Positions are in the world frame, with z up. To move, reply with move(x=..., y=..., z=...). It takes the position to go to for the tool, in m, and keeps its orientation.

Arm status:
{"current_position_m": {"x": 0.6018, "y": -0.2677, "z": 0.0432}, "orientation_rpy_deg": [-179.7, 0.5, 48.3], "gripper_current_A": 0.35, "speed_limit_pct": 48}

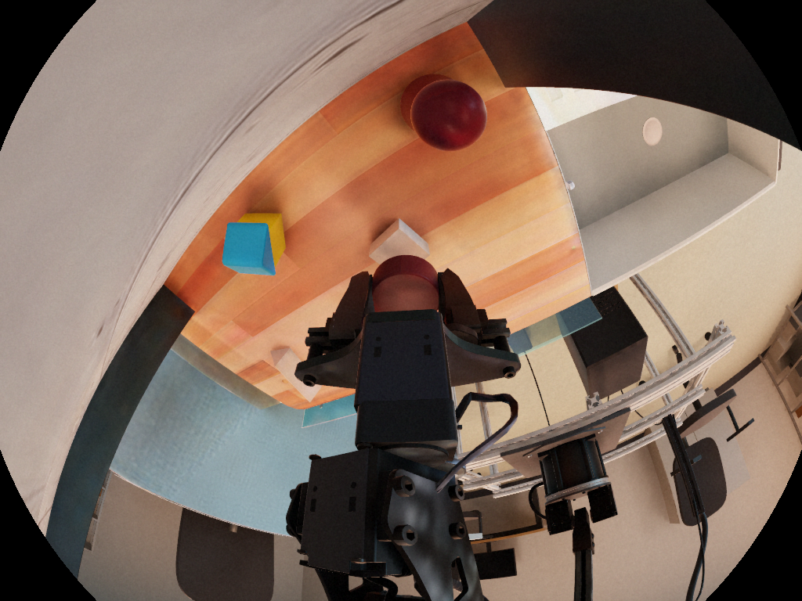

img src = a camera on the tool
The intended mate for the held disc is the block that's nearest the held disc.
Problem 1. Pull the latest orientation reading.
[-179.7, 0.5, 48.3]
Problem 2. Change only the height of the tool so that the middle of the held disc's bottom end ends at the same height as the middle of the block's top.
move(x=0.6018, y=-0.2677, z=0.0175)
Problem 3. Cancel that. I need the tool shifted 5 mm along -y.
move(x=0.6018, y=-0.2727, z=0.0432)
